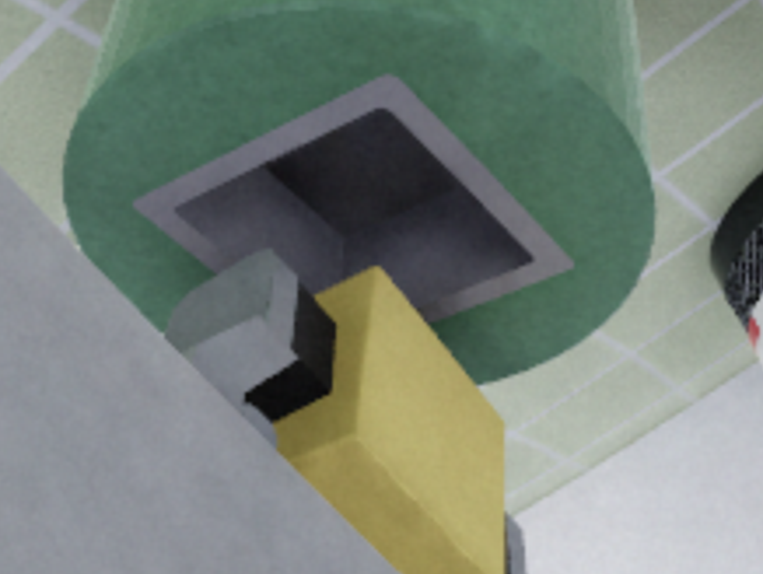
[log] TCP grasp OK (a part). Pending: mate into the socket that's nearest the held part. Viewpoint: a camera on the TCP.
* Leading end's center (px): (344, 390)
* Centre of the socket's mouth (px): (355, 235)
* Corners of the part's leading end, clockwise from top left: (181, 356), (378, 259), (508, 421), (316, 499)
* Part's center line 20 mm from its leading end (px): (327, 489)
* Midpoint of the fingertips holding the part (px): (358, 409)
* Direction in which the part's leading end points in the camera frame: [0.13, -0.56, 0.82]
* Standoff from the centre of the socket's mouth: 9 mm
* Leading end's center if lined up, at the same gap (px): (349, 286)
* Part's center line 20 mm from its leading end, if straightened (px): (331, 511)
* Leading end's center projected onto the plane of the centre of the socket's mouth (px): (349, 342)
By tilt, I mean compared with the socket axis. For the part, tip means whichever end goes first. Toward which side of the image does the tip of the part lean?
Right
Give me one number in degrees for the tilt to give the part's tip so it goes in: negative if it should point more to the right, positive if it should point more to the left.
+2.6°
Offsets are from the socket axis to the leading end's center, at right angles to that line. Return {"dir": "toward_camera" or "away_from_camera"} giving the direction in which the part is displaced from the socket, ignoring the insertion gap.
{"dir": "away_from_camera"}
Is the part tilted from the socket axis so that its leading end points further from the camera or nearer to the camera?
Further
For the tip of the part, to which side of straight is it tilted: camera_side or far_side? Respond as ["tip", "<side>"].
["tip", "far_side"]
